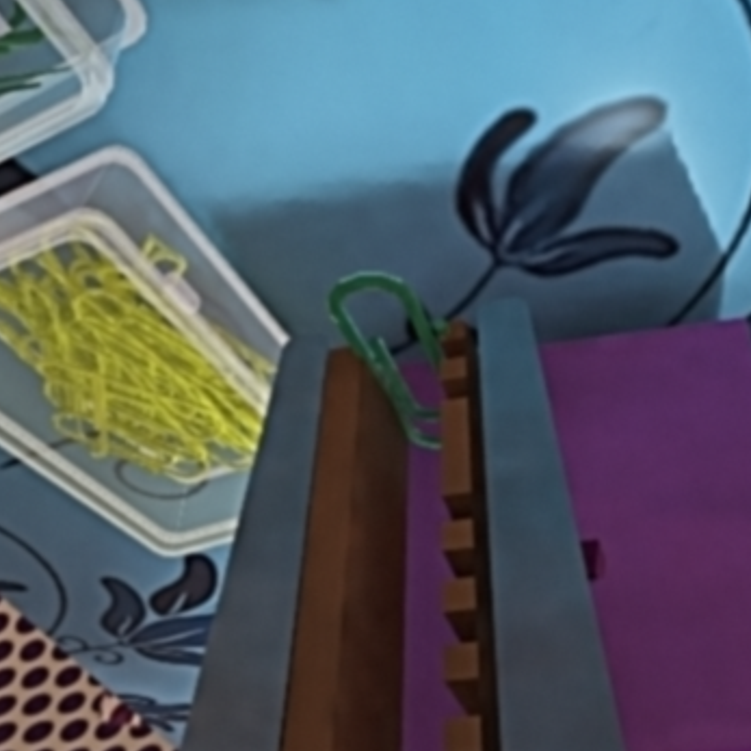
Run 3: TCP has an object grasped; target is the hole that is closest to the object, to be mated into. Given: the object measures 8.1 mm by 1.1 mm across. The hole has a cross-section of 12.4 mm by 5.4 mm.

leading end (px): (453, 444)
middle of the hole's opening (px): (559, 562)
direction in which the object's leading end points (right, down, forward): [0.21, 0.46, 0.86]
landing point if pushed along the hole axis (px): (487, 540)
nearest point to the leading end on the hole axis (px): (551, 469)
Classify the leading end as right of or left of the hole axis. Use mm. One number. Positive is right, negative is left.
-9
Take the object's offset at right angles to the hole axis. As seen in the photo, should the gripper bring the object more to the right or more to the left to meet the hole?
It should bring it more to the right.
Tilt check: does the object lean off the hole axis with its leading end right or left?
right
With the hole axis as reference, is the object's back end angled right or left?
left
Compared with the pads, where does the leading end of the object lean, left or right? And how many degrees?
1° left
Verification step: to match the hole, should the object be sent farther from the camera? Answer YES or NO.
NO
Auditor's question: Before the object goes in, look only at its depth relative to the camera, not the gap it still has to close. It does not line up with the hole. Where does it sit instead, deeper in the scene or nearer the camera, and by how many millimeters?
Deeper in the scene, 5 mm
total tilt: 3°
